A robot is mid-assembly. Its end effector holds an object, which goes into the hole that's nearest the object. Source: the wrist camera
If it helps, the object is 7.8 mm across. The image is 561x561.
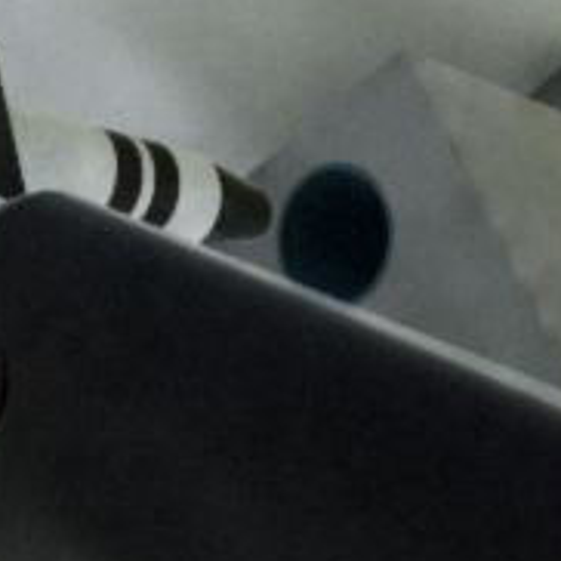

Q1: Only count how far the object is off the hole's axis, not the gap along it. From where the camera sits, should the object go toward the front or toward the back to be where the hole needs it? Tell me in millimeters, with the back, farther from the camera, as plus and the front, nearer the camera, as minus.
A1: +3 mm
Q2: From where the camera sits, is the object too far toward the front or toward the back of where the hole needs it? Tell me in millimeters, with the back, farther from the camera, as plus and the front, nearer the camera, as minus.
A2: -3 mm
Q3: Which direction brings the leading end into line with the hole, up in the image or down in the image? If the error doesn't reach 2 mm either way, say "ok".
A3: ok
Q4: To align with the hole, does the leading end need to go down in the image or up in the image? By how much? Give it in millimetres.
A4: 0 mm
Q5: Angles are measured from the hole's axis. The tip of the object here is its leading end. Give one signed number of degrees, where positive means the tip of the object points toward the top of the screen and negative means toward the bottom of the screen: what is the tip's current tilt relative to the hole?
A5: 2
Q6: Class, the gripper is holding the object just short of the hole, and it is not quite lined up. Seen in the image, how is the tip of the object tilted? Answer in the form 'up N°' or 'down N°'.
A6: up 2°
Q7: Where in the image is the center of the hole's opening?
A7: (333, 236)
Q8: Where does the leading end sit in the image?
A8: (257, 215)
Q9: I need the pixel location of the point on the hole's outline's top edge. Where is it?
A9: (347, 169)
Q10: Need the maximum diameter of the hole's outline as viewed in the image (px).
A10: 137 px
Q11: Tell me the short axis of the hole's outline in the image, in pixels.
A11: 106 px
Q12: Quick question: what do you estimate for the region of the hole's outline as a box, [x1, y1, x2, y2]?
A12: [281, 168, 388, 305]
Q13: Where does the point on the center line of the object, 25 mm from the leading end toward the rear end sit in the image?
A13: (41, 163)
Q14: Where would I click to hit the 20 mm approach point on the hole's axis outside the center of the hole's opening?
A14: (182, 191)
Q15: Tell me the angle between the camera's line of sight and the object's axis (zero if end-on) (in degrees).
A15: 43°
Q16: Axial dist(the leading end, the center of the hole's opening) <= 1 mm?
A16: no
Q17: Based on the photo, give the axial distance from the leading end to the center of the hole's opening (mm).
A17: 14 mm
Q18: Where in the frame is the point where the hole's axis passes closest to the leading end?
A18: (230, 205)
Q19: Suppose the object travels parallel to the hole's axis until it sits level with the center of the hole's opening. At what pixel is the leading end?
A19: (360, 245)
